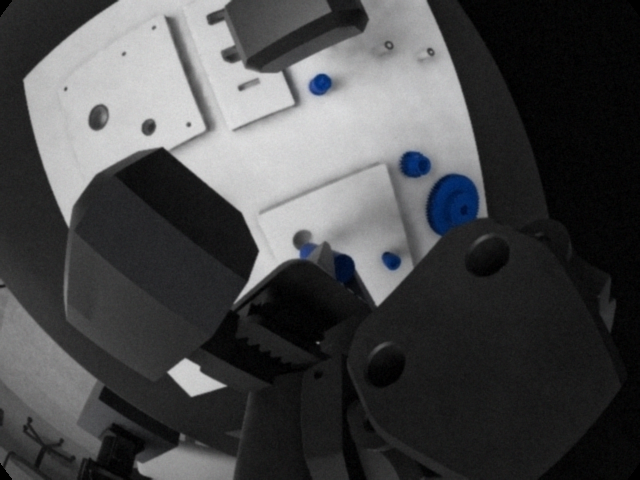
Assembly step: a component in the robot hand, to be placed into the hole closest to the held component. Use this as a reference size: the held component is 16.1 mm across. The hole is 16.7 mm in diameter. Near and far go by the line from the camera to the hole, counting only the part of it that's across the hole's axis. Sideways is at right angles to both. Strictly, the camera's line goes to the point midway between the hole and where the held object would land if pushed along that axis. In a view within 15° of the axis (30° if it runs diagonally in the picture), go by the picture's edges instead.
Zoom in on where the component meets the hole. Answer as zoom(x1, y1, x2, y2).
zoom(270, 200, 380, 310)
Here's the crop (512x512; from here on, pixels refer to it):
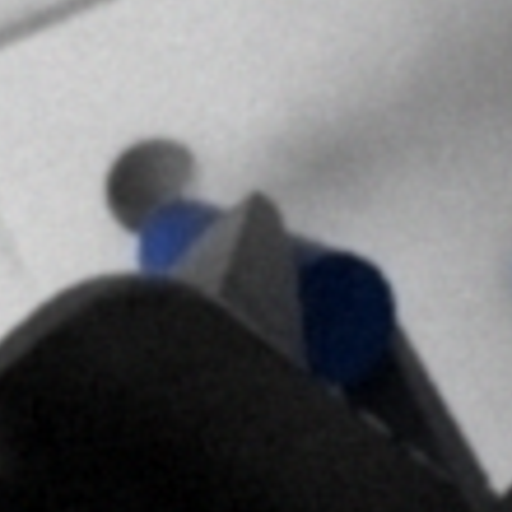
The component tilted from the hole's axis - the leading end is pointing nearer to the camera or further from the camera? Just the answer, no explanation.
further
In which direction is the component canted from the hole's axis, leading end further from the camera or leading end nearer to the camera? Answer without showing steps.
further
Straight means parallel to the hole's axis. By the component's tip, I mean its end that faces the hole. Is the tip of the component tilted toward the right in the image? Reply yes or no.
no
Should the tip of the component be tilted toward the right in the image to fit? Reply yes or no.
yes
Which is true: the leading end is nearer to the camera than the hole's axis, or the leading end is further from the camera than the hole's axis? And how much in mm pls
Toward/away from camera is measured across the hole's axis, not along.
further, 4.3 mm
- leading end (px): (187, 252)
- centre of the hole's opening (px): (158, 188)
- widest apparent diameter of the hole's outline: 103 px
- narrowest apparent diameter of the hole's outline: 97 px
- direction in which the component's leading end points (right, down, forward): [-0.38, -0.12, 0.92]
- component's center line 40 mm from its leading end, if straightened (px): (248, 369)
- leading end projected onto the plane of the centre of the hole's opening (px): (167, 212)
